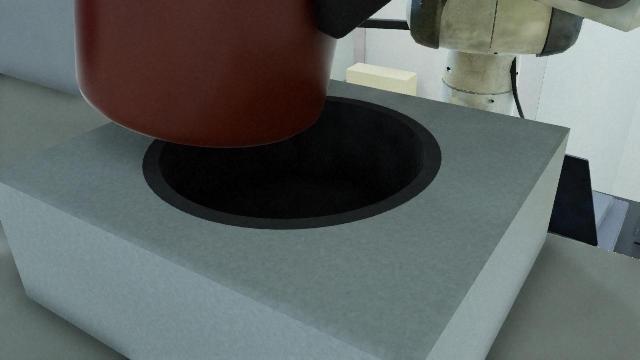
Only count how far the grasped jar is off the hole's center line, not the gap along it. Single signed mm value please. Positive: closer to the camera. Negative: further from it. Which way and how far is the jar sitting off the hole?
-23.4

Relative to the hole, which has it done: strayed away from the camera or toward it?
away

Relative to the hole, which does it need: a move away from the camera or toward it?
toward

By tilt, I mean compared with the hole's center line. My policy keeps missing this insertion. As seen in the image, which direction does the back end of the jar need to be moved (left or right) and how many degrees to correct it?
Left, 11 degrees

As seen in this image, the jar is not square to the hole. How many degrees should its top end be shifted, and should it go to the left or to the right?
11 degrees, to the left

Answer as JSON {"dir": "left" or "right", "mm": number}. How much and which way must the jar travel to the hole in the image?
{"dir": "right", "mm": 24.0}

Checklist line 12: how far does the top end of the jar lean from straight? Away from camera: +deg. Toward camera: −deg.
-3°
